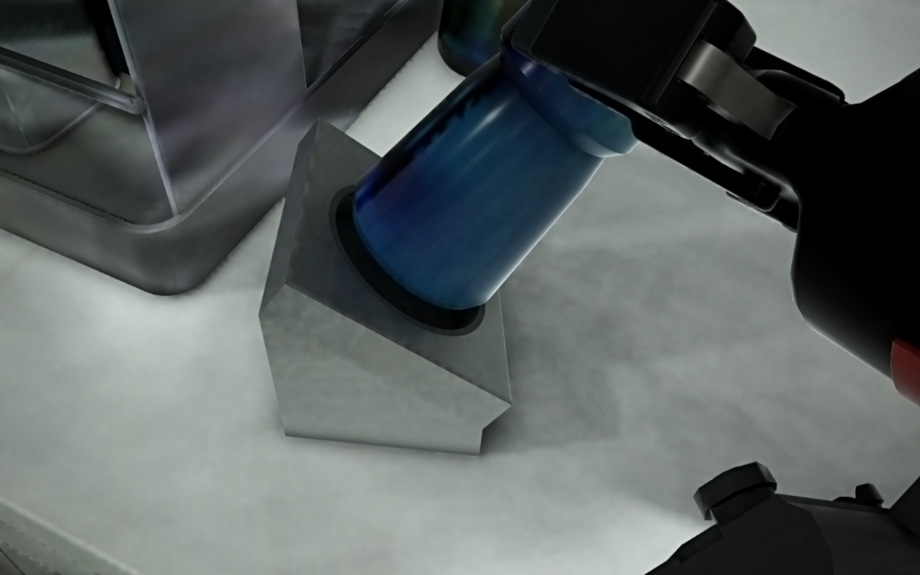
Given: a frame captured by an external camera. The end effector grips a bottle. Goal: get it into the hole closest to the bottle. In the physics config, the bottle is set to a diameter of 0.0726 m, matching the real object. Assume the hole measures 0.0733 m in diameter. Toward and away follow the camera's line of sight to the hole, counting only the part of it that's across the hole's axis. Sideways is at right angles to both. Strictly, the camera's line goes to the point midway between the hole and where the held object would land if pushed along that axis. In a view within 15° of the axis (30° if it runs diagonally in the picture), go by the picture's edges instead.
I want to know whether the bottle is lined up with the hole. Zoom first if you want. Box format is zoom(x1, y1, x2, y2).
zoom(210, 20, 620, 430)
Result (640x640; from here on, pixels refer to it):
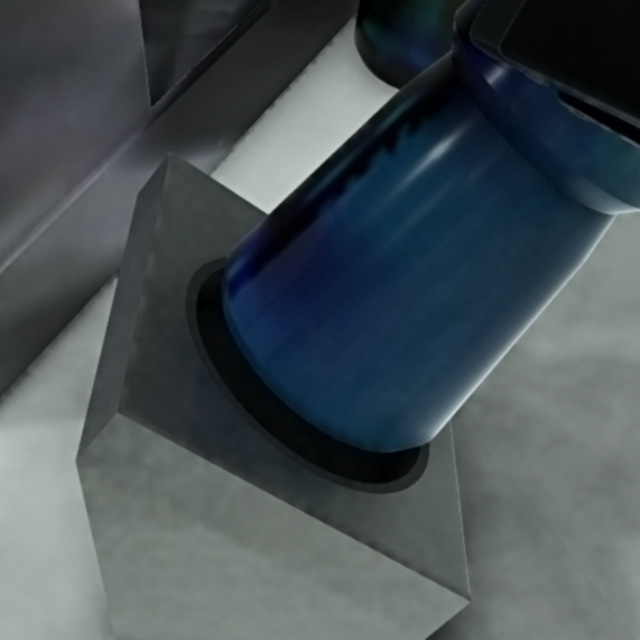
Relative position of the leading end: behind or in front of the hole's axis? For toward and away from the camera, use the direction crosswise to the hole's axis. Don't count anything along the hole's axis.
behind
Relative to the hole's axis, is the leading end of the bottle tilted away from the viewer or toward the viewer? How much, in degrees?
toward, 1°
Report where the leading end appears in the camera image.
(325, 353)
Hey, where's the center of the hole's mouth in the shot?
(313, 370)
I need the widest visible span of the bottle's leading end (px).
255 px
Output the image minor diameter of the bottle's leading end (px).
121 px
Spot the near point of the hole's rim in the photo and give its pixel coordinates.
(260, 426)
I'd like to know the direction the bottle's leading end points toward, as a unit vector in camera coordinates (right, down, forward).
[-0.63, 0.61, 0.47]
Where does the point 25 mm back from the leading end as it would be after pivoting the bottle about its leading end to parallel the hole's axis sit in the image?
(383, 291)
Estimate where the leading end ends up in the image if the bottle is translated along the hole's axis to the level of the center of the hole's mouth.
(320, 358)
